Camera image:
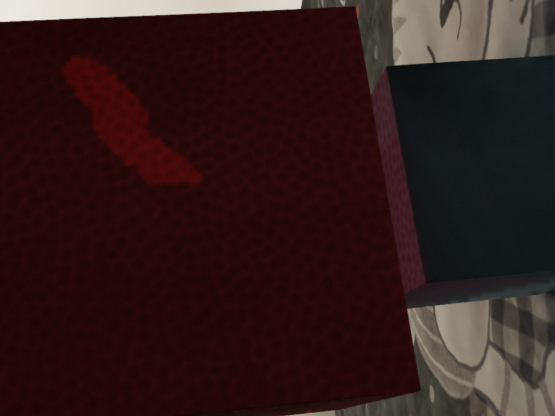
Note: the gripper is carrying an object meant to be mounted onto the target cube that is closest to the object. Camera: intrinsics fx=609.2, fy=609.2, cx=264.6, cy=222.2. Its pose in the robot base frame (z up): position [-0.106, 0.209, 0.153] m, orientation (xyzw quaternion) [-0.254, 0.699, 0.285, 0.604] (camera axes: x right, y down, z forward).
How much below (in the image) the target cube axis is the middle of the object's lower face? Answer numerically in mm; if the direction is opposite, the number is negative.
10.3
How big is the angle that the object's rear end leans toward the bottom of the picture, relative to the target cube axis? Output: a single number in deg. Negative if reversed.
-1
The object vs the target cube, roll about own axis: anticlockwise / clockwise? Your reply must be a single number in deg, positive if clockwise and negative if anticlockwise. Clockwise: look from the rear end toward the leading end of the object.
-4
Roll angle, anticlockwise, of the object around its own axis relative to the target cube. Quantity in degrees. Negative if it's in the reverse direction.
4
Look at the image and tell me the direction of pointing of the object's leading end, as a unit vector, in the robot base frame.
[-0.03, 0.00, -1.00]
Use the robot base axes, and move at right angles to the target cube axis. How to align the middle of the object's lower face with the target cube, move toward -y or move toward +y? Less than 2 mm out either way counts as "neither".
-y
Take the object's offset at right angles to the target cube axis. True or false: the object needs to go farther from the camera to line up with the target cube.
False
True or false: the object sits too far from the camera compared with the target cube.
True
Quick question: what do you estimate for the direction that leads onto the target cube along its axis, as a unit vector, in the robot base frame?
[0.00, 0.00, -1.00]
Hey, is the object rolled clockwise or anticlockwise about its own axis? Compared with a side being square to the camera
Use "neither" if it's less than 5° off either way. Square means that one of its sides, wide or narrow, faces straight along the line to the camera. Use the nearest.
Anticlockwise
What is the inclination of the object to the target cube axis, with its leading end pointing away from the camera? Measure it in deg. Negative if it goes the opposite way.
-1
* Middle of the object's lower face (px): (347, 240)
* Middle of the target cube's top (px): (374, 204)
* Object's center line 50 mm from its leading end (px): (189, 252)
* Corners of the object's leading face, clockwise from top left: (356, 5), (423, 392), (341, 409), (309, 162)
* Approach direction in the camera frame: [0.99, -0.09, 0.11]
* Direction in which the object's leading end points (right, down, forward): [0.99, -0.07, 0.08]
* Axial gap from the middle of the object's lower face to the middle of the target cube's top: 6.5 mm
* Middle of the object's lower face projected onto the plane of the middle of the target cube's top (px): (367, 238)
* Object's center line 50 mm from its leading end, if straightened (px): (190, 255)
